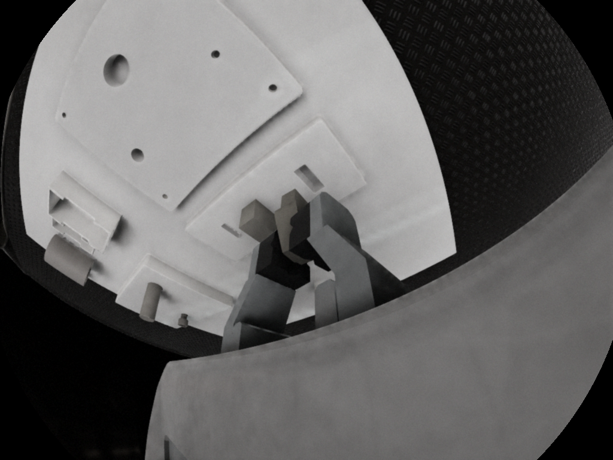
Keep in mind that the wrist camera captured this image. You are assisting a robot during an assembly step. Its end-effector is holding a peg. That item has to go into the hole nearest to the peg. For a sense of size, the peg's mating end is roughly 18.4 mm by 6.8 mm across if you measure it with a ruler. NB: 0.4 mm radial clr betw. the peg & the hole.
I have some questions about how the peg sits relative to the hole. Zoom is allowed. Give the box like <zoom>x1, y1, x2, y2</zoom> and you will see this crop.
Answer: <zoom>220, 110, 350, 240</zoom>
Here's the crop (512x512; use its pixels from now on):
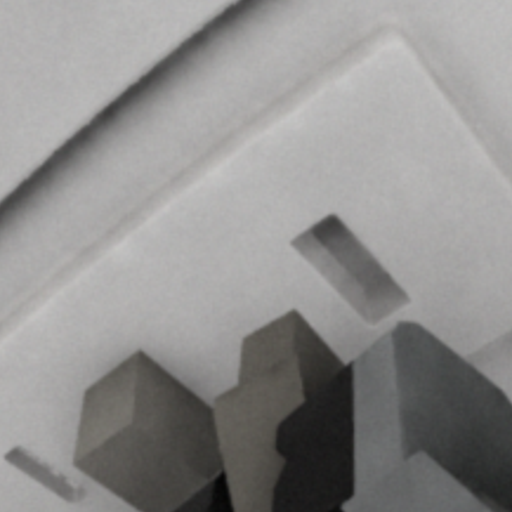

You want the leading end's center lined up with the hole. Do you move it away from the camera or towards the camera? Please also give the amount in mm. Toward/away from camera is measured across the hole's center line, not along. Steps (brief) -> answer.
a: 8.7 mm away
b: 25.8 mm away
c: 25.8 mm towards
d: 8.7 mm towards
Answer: Leading end at (319, 379), hole at (352, 273)
Gap along the axis ≈ 31.2 mm
Pushed straight in, it lands at (302, 228)
Its miss has a component of 52.2 px towards the camera
Scale that way ≈ 6.02 px/mm
Offset = 52.2 / 6.02 = 8.7 mm
Final answer: a

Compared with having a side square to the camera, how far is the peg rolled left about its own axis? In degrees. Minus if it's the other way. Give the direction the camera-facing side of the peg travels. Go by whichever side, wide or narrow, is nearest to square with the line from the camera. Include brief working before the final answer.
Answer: Across its leading end, its midline runs from (293, 392) to (345, 365)
Square to the camera, that would run from (287, 379) to (350, 379)
So it's rolled about 34° left
Final answer: +34

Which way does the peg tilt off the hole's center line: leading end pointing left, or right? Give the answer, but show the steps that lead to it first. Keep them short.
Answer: Leading end at (319, 379)
10 mm back along its center line: (319, 445)
If it were straight, that would be at (326, 445)
The difference has a component of 7.0 px left
At about 10.04 px/mm, that's 7.0 / 10.04 = 0.7 mm
Its rear end leans asin(0.7 / 10) = 4° that way, so its leading end points right
Final answer: Right

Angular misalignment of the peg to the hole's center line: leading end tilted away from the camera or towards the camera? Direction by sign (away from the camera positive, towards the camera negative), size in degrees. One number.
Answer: +1
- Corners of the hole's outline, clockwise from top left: (288, 243), (333, 212), (412, 302), (370, 328)
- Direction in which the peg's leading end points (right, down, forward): [-0.02, -0.73, 0.68]
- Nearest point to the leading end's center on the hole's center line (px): (380, 428)
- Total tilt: 4°
